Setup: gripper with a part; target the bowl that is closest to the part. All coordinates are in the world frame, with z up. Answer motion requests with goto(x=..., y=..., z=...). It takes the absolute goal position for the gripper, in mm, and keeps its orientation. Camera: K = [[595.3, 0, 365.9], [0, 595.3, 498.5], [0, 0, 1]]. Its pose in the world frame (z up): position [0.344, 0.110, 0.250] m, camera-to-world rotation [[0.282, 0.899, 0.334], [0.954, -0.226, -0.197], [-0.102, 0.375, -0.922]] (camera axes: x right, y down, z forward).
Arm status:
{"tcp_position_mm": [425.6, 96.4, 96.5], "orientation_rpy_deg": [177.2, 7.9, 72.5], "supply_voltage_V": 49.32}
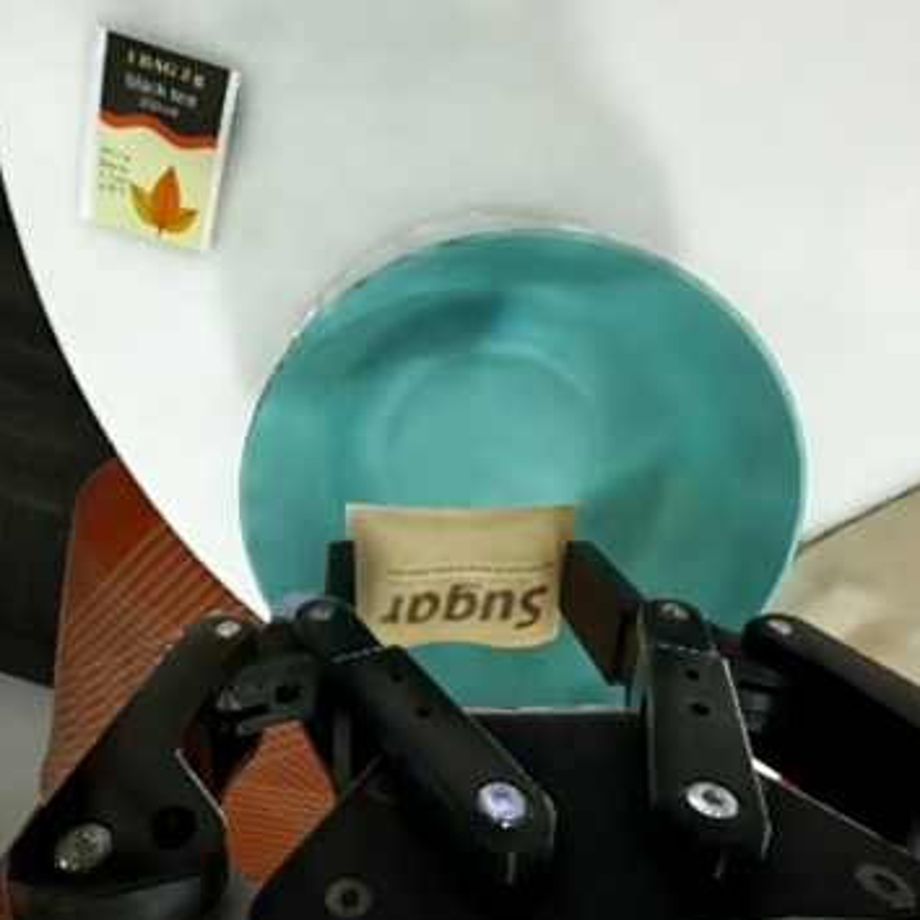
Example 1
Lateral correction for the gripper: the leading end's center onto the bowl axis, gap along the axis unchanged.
goto(x=422.3, y=114.4, z=96.5)

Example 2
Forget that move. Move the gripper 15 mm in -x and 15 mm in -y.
goto(x=410.6, y=81.4, z=96.5)

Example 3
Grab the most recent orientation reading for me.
[177.2, 7.9, 72.5]
